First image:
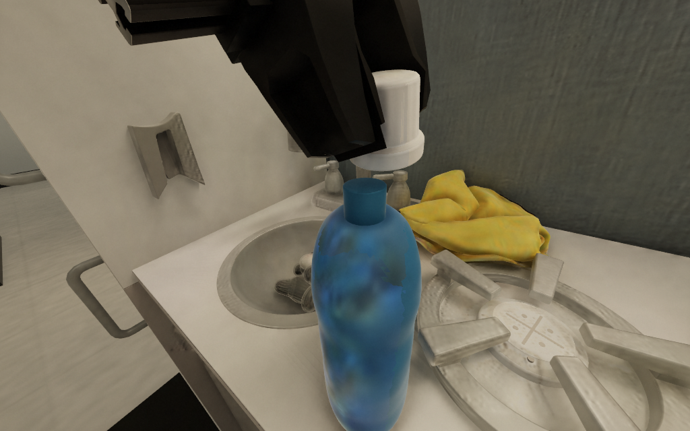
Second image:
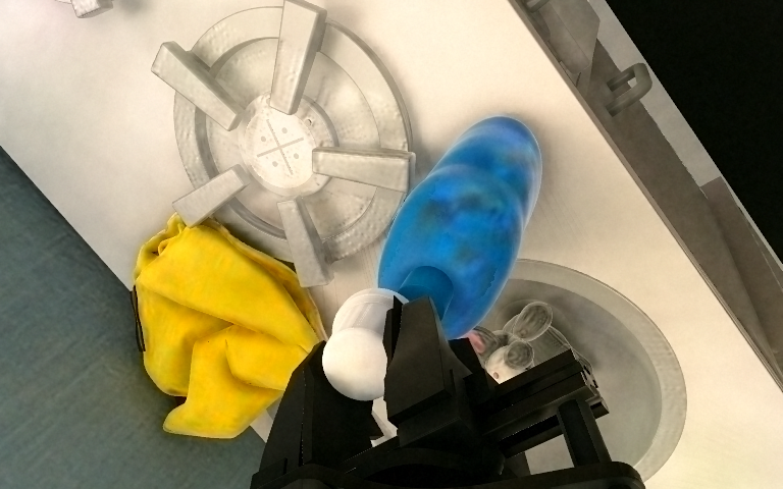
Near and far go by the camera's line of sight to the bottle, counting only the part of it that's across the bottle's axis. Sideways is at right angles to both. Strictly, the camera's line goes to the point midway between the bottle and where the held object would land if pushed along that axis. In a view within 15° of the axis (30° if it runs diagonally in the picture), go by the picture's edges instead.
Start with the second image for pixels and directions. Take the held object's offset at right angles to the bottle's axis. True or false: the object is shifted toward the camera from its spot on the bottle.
False

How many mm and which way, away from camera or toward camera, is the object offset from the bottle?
6.9 mm away from the camera.

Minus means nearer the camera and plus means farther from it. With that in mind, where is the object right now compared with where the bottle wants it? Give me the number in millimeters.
+6.9 mm

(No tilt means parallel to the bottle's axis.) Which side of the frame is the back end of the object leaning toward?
Right

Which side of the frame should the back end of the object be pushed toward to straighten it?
Left

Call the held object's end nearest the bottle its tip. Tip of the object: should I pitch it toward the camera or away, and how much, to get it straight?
Toward, 13°

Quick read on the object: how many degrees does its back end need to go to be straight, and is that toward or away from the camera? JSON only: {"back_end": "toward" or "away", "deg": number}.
{"back_end": "away", "deg": 13}

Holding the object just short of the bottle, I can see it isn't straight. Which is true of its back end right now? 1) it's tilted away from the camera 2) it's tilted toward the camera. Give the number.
2

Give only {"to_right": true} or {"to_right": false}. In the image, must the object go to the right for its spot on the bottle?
{"to_right": true}

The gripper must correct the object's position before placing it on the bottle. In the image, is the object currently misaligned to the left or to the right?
To the left

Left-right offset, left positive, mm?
6.3 mm
